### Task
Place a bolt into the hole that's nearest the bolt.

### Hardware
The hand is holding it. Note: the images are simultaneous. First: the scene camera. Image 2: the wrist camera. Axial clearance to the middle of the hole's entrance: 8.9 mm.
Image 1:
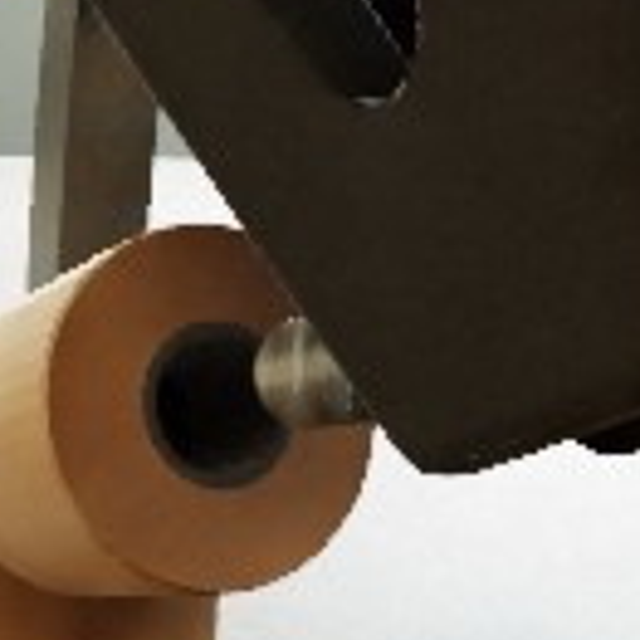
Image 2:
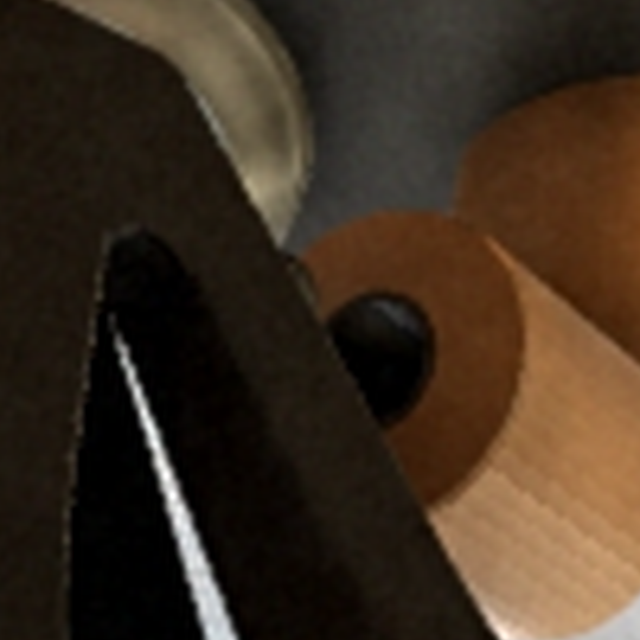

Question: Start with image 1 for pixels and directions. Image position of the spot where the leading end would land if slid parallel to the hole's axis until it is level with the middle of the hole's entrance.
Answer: (216, 396)
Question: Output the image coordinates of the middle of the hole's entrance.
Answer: (220, 405)
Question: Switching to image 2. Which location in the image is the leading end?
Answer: (290, 311)
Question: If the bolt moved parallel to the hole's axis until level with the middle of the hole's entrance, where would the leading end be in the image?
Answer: (370, 368)
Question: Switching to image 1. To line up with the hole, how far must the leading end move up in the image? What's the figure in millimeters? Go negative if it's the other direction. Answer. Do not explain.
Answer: -1
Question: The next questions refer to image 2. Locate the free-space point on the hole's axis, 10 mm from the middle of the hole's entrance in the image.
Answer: (277, 298)
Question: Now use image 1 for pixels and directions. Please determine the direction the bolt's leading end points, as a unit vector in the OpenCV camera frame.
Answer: [-0.73, 0.05, 0.68]
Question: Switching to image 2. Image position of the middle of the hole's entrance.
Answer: (367, 362)
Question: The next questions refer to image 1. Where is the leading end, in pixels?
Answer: (288, 376)
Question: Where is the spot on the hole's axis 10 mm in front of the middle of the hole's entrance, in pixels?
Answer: (302, 383)
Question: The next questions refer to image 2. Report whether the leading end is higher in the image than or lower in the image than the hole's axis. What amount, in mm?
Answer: 0 mm
